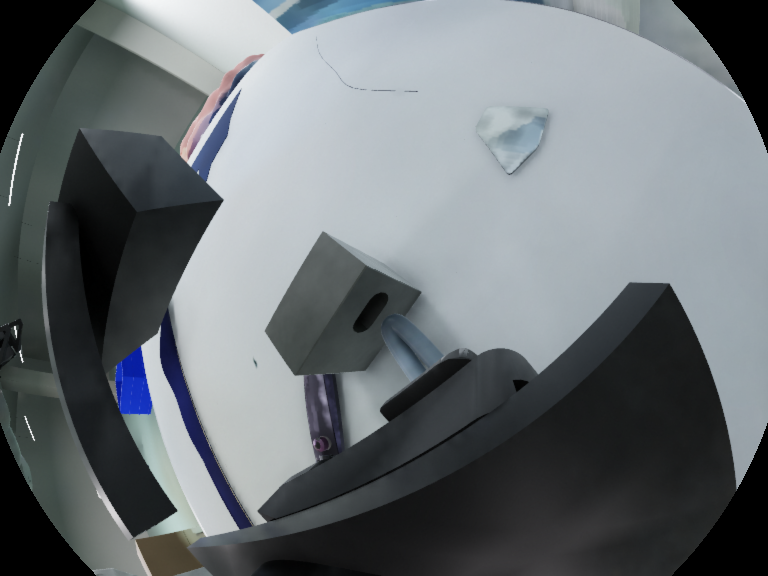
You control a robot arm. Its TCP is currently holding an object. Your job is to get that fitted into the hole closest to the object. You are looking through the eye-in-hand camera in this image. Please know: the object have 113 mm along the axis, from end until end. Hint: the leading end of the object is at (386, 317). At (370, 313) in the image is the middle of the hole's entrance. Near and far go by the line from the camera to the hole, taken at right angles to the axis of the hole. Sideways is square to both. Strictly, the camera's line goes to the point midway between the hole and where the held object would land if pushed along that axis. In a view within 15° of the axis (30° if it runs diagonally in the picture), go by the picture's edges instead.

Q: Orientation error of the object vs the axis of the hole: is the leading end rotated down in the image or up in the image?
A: Up

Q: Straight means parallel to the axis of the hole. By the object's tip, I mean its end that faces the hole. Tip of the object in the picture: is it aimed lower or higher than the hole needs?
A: higher

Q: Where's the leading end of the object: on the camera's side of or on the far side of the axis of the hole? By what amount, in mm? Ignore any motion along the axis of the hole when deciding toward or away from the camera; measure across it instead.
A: 0 mm

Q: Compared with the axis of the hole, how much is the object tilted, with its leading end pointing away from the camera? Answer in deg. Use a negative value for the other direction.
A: -9

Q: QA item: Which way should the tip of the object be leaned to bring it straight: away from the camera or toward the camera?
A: The tip should be leaned 9° away from the camera.

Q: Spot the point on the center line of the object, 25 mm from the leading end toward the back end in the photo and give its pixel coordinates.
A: (419, 359)

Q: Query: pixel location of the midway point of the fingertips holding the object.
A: (465, 411)

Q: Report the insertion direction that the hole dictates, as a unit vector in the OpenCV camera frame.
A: [-0.66, -0.54, 0.52]

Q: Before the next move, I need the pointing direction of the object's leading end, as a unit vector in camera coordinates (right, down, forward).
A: [-0.59, -0.72, 0.38]

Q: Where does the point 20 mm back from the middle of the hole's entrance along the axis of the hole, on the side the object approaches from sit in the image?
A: (399, 338)

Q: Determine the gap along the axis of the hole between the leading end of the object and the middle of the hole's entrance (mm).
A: 8 mm

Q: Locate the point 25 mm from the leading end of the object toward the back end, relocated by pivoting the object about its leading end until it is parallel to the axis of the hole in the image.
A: (424, 351)

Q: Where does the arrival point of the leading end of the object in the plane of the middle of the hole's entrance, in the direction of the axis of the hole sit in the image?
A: (375, 308)
